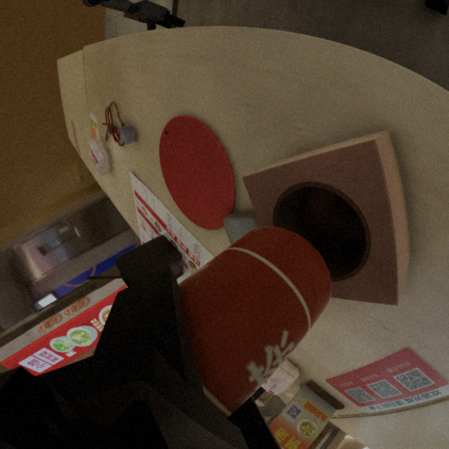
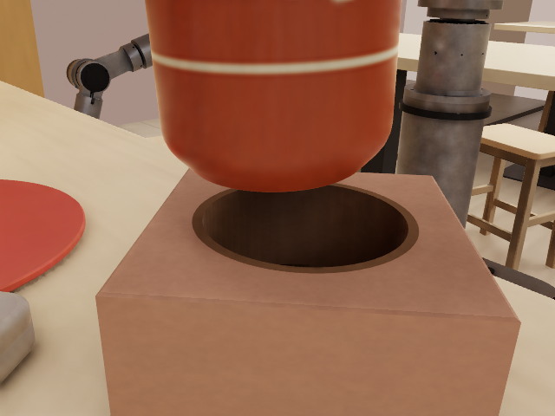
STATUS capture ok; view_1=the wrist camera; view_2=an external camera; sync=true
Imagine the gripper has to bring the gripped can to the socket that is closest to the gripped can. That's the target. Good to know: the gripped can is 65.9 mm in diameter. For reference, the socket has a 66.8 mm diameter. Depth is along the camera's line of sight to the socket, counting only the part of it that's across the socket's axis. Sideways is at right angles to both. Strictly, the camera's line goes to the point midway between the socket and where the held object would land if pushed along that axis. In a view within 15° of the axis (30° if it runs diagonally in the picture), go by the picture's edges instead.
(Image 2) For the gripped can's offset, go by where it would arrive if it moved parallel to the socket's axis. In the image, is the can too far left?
Yes

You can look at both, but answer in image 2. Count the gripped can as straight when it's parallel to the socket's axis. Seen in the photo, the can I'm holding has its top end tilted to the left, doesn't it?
Yes

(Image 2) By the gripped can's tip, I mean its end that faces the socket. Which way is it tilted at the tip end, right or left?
right

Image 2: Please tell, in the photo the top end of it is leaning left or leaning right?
left

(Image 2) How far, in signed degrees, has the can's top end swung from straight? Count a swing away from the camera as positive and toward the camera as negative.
-3°

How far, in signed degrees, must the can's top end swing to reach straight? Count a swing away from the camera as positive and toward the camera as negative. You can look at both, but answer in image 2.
+3°

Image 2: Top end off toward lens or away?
toward

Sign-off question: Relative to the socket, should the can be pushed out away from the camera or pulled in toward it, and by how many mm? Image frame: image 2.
Out away from the camera, 7.9 mm

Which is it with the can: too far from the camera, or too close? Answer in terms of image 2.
Too close to the camera, 7.9 mm.
